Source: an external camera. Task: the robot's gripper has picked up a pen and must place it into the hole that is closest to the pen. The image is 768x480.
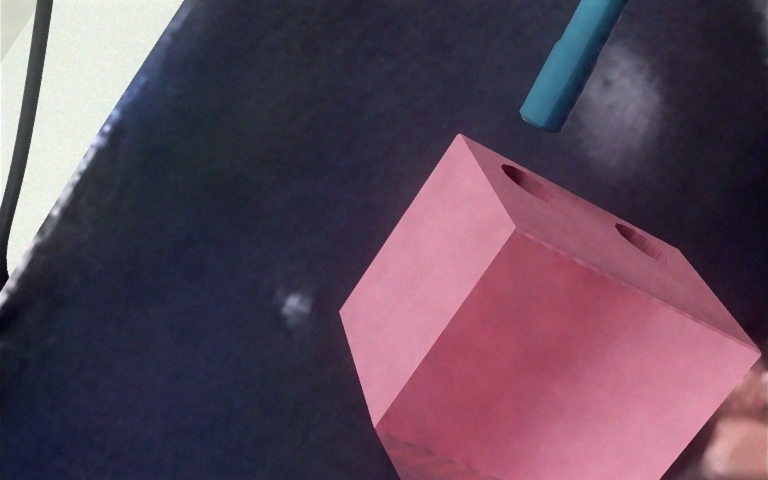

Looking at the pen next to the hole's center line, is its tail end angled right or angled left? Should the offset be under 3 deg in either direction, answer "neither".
left
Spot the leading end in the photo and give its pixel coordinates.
[537, 126]
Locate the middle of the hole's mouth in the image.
[528, 183]
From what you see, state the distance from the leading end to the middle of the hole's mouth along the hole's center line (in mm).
10.8
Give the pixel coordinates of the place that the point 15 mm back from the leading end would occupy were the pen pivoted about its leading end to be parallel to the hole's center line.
[573, 74]
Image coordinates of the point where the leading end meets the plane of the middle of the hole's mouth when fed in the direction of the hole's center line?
[512, 163]
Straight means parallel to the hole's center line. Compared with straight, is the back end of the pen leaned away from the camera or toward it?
Away from the camera
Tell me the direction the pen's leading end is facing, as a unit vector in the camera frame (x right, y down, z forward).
[-0.45, 0.87, 0.19]
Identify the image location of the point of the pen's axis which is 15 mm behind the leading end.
[568, 69]
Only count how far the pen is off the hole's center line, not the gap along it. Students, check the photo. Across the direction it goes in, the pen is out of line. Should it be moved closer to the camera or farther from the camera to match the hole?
Closer
